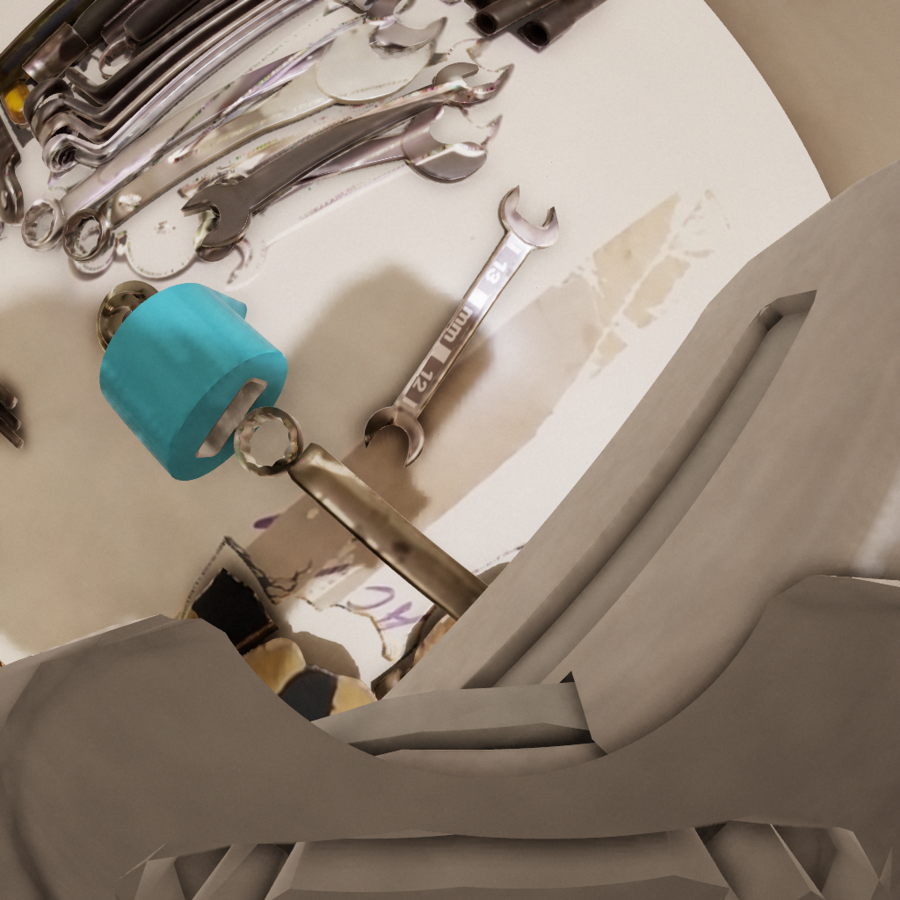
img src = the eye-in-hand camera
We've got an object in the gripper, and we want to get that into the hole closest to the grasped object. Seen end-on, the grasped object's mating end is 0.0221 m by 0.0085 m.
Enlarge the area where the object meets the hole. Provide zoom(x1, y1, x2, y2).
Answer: zoom(110, 310, 450, 650)
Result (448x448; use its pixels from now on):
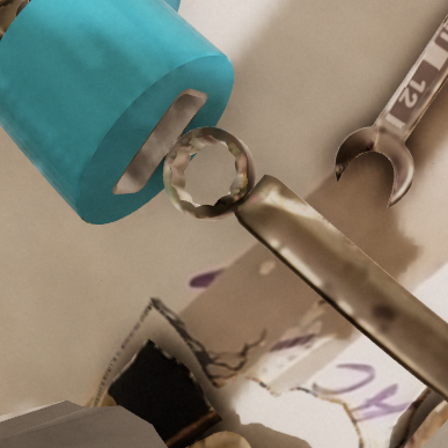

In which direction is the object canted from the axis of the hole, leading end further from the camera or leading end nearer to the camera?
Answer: Further

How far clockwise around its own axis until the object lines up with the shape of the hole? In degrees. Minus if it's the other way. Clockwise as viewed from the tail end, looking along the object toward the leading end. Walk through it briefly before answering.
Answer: Across its leading end, its midline runs from (164,163) to (191,128)
Matched to the hole, that would run from (166,163) to (190,128)
So it's rolled about 8° clockwise
Answer: -8

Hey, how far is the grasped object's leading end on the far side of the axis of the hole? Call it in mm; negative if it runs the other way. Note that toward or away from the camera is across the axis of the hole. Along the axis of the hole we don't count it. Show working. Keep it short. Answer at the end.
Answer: Leading end at (178,146), hole at (160,143)
Gap along the axis ≈ 0.4 mm
Pushed straight in, it lands at (176,144)
Its miss has a component of 13.8 px further from the camera
Scale that way ≈ 1.54 px/mm
Offset = 13.8 / 1.54 = 9.0 mm
Answer: 9.0

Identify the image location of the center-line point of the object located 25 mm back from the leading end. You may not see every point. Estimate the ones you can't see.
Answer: (249,211)

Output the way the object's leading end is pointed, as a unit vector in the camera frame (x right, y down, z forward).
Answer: [-0.78, -0.62, 0.06]

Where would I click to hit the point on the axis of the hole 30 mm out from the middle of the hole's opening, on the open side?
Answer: (252,229)

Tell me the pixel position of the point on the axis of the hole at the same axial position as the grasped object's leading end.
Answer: (161,144)
